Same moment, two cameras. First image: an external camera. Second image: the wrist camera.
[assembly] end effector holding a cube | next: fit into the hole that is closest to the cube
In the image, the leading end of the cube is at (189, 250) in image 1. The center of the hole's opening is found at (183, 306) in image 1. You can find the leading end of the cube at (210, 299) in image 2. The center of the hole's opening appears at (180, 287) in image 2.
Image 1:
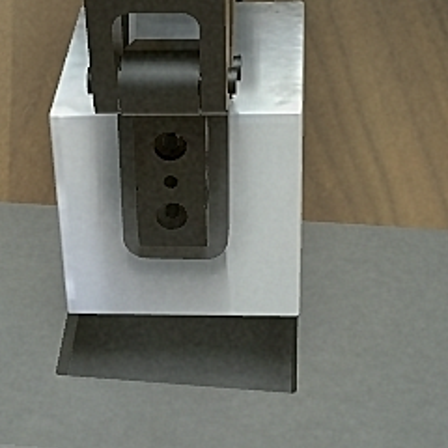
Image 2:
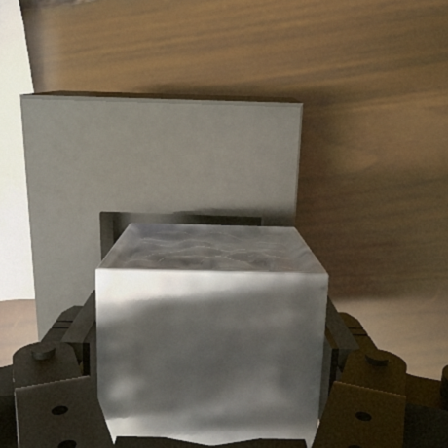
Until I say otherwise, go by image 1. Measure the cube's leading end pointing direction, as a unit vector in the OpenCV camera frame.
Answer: [0.10, 0.81, 0.58]

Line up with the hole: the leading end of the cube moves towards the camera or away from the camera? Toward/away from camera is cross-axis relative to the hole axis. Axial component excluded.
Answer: Towards

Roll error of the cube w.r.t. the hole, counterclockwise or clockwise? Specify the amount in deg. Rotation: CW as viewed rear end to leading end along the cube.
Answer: 0.2 deg clockwise

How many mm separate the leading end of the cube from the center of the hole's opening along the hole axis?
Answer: 8.2 mm

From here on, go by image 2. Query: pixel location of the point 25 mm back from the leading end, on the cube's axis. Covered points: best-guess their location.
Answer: (210, 330)

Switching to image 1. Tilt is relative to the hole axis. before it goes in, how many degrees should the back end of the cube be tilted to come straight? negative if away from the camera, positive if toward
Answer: +3.4°

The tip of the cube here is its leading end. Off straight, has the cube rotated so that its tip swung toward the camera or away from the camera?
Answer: Toward the camera

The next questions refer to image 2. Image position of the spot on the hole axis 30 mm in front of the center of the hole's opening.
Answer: (168, 327)

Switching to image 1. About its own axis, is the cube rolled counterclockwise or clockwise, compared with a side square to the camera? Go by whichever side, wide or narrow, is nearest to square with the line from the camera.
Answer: Clockwise

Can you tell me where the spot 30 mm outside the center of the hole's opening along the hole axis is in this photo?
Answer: (188, 200)

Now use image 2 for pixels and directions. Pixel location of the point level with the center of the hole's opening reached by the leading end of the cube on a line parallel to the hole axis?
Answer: (212, 289)

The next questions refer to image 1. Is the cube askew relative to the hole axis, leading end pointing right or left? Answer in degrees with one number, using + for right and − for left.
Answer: 4.3

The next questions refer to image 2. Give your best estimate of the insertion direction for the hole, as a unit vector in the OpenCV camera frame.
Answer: [0.04, -0.27, 0.96]

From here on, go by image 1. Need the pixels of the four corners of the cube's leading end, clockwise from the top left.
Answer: (95, 191), (301, 191), (299, 317), (67, 314)

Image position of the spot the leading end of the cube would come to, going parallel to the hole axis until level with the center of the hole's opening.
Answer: (188, 277)
